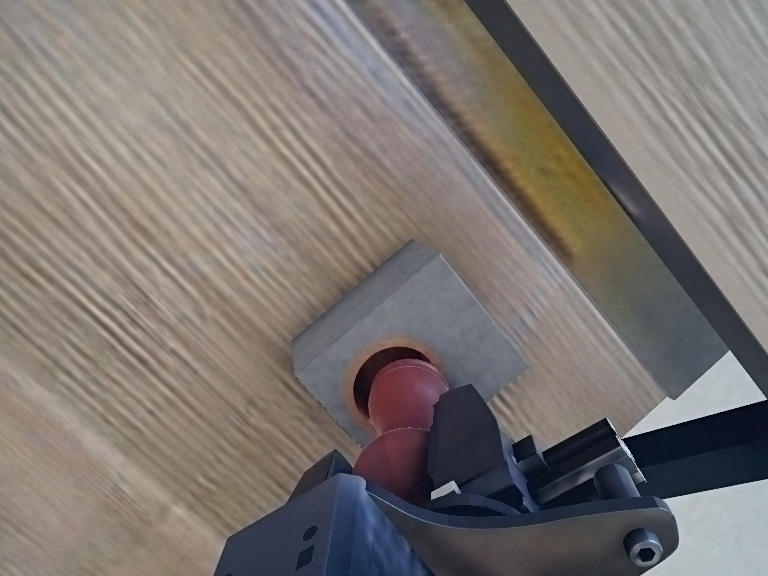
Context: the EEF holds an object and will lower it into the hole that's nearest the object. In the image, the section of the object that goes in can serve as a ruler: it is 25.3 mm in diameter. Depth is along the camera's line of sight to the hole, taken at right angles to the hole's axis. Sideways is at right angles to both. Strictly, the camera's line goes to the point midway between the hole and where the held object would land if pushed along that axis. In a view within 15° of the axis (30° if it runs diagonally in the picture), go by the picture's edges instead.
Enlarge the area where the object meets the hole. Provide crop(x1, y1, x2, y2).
crop(280, 250, 540, 510)
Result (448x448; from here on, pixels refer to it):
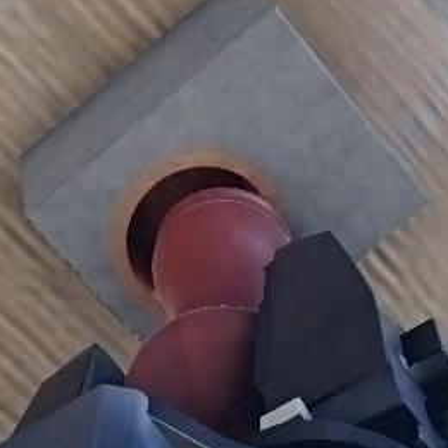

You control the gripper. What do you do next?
Tilt the object's rear end 14.0° right and 2.7° closer to the camera, pivoting on its leading end. Shift the object 2.9 mm left and 1.7 mm closer to the camera. Then slide it straight in.

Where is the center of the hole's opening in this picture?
(201, 239)

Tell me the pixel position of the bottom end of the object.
(223, 246)

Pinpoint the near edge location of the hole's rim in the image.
(165, 177)

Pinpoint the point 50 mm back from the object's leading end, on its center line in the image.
(226, 416)

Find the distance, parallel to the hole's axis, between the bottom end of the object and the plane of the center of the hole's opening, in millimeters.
4.4 mm

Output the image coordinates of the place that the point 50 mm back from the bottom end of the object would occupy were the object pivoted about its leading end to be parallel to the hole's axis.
(294, 364)

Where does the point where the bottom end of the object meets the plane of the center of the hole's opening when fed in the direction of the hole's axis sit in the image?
(218, 239)
